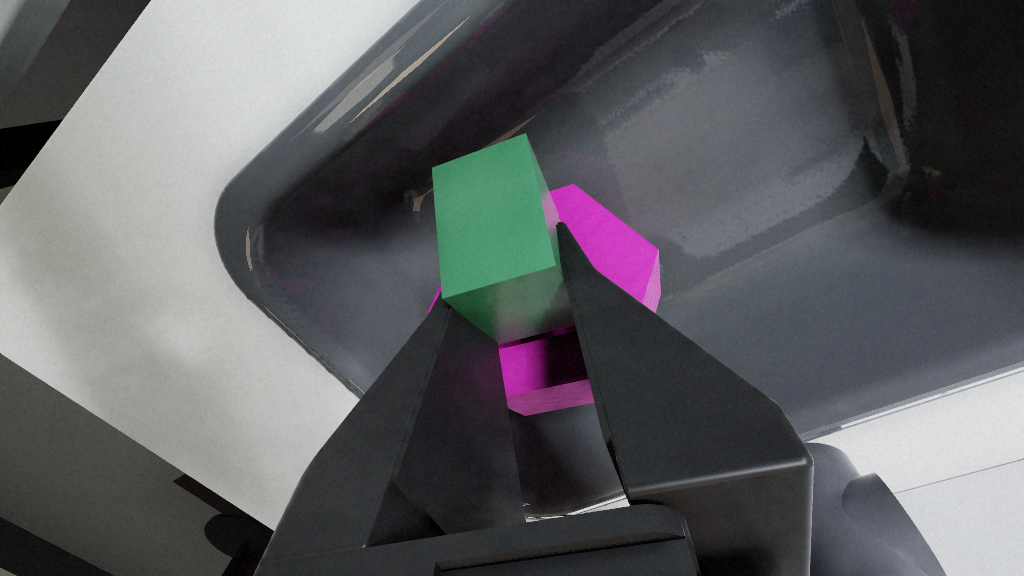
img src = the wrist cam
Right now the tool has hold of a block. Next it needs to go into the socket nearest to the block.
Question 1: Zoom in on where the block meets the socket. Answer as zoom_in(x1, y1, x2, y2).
zoom_in(390, 190, 620, 420)
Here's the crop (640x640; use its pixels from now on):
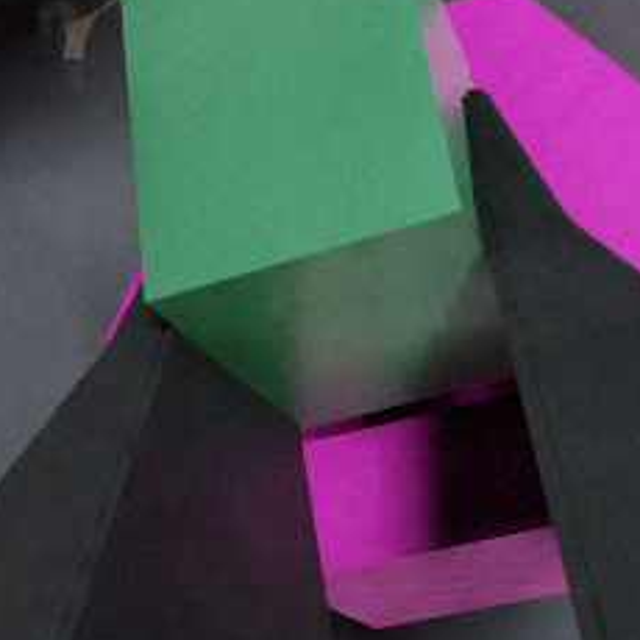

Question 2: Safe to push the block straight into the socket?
Not yet. Shift the block 0.6 mm to the left and 1.6 mm toward the top of the picture. Then push it straight in.

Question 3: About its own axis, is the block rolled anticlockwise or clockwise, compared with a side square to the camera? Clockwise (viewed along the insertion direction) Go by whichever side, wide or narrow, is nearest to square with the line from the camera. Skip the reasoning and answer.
clockwise

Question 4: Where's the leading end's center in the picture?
(388, 239)

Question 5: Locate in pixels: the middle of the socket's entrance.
(402, 256)

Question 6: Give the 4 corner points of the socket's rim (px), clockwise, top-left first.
(279, 150), (482, 88), (550, 384), (315, 440)

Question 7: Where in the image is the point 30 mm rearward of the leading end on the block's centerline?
(293, 96)

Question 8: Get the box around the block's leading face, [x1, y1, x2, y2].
[259, 64, 542, 430]

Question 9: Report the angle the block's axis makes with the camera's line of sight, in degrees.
30°

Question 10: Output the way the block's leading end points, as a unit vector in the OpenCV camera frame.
[0.32, 0.40, 0.86]

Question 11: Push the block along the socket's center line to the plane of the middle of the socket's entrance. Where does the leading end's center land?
(408, 268)

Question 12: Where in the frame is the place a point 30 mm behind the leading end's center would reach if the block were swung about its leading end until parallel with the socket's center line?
(290, 95)

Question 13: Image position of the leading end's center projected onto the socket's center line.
(382, 227)
